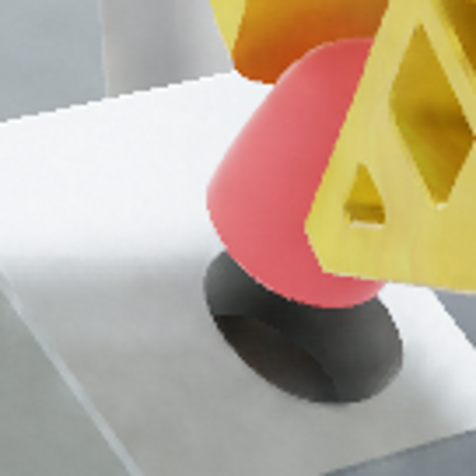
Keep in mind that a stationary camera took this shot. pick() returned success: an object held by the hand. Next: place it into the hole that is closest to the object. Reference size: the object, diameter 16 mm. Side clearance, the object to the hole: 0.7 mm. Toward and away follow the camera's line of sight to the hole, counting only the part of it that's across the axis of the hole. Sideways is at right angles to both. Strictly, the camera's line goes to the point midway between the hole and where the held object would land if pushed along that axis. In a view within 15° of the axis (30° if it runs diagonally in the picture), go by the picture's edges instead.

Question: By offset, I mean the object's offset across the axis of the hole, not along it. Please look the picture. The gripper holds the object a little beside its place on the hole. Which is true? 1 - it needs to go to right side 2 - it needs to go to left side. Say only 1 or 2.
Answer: 1
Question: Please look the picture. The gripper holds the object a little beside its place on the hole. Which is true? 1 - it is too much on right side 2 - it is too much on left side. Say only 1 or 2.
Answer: 2
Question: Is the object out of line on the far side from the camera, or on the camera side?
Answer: On the camera side, 4.7 mm.
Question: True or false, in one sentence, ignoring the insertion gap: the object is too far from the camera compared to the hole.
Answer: False, it is not too far from the camera.
